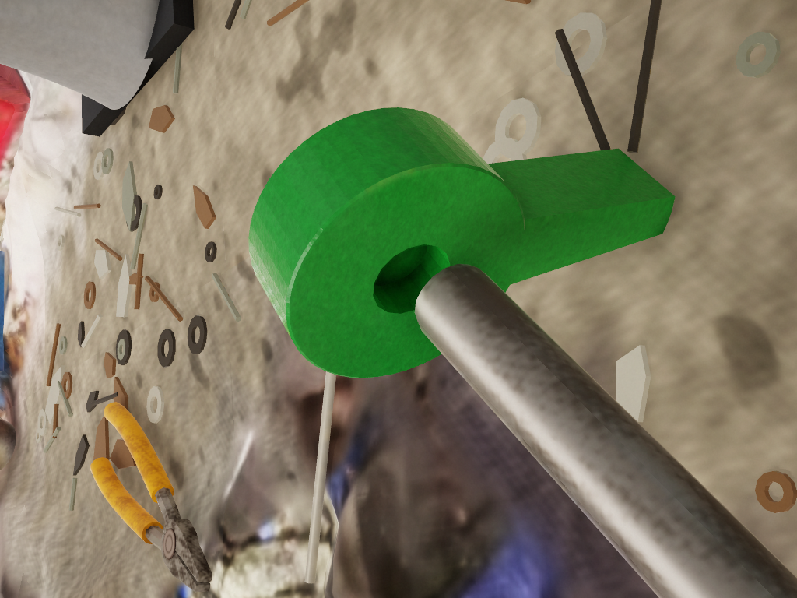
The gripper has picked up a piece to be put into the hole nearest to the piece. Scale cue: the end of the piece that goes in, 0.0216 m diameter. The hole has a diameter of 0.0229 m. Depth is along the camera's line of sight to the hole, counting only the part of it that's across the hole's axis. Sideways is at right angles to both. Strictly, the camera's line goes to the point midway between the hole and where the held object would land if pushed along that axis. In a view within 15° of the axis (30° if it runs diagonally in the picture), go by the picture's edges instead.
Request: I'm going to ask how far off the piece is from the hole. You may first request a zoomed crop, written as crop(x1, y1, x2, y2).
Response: crop(220, 70, 690, 540)
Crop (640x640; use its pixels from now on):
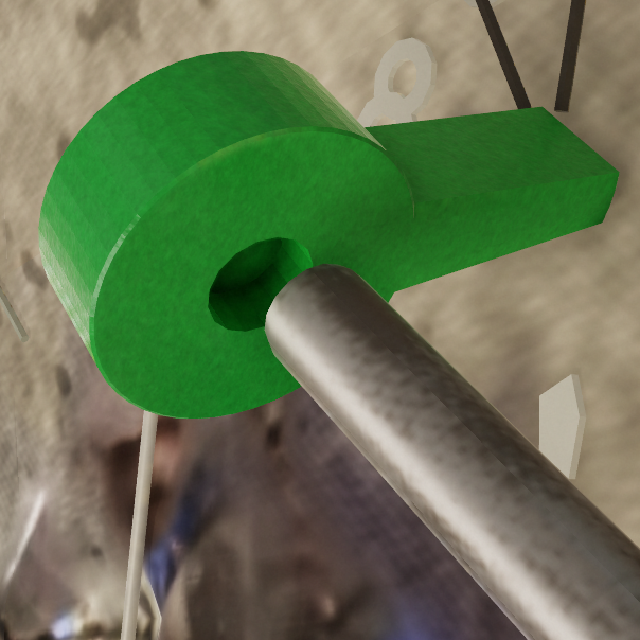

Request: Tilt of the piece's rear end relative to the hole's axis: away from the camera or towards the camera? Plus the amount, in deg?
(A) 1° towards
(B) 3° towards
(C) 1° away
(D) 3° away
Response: D

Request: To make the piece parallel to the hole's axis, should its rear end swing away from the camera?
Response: no

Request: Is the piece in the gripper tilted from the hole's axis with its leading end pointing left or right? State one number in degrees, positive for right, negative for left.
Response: -5

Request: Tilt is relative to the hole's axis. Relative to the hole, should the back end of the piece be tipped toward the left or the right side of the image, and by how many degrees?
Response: Toward the left side, 5 degrees

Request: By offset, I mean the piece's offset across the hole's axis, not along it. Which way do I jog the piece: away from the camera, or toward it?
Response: away

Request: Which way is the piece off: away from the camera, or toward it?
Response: toward
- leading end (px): (308, 306)
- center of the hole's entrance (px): (261, 285)
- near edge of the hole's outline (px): (236, 253)
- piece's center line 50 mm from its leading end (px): (479, 484)
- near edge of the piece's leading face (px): (288, 279)
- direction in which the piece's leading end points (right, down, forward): [-0.53, -0.59, 0.61]
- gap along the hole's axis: 13.6 mm
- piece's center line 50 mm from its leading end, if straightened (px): (453, 494)
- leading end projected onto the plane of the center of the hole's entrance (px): (276, 264)
